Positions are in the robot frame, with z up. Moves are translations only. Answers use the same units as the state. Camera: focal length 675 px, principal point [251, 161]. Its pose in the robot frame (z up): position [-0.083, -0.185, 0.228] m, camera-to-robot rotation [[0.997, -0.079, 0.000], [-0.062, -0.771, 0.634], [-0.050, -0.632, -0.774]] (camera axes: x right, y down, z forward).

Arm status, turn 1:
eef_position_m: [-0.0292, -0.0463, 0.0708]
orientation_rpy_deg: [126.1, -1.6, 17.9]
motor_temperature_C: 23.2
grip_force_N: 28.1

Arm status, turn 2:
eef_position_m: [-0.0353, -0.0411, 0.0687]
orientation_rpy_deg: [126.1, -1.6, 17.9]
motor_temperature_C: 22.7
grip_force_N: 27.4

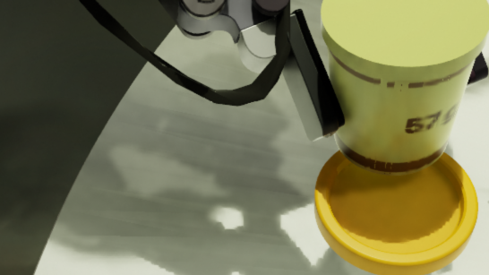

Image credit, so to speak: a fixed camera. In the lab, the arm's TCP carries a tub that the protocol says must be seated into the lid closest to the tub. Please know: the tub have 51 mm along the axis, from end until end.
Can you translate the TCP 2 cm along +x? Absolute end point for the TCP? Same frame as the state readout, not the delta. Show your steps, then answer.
Now at [-0.0353, -0.0411, 0.0687]
Move by [0.0200, 0.0000, 0.0000]
x: -0.0353 + 0.0200 = -0.0153
y: -0.0411 + 0.0000 = -0.0411
z: 0.0687 + 0.0000 = 0.0687
=> [-0.0153, -0.0411, 0.0687]
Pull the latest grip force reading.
27.4 N
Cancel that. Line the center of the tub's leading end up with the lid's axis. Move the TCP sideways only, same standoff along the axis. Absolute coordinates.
[-0.0381, -0.0652, 0.0687]
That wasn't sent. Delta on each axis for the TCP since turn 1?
[-0.0061, 0.0052, -0.0021]
